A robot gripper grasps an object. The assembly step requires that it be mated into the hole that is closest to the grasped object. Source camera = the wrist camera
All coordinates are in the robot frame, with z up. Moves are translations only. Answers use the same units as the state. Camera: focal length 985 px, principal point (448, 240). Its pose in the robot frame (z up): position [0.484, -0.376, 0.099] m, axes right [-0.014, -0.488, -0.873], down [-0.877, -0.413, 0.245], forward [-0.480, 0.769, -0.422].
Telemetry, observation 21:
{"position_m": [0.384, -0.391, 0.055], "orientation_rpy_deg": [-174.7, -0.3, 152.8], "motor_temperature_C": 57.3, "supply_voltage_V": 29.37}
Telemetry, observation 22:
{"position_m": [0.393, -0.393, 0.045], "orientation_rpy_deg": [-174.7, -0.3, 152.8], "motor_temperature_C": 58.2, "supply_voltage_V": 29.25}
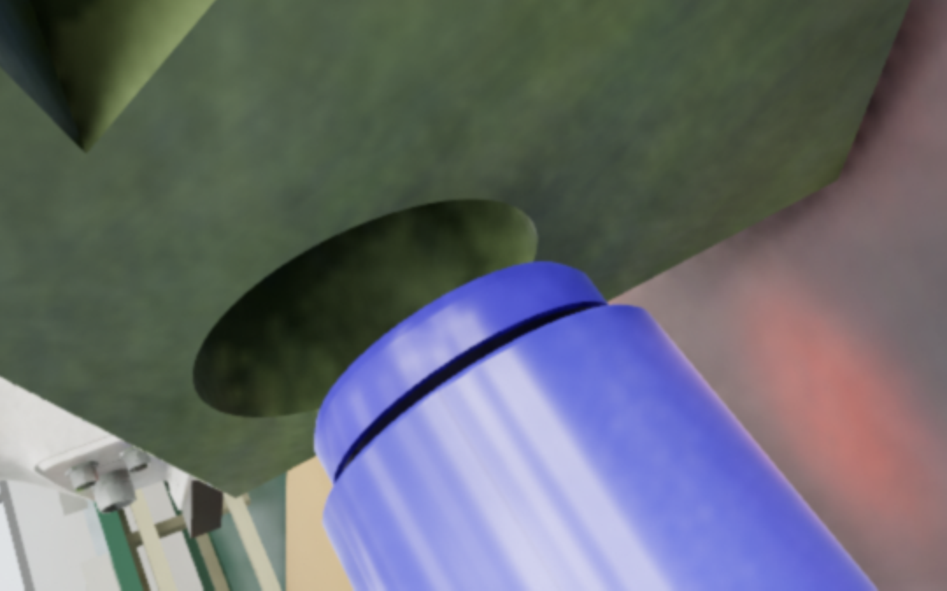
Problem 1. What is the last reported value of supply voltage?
29.25 V
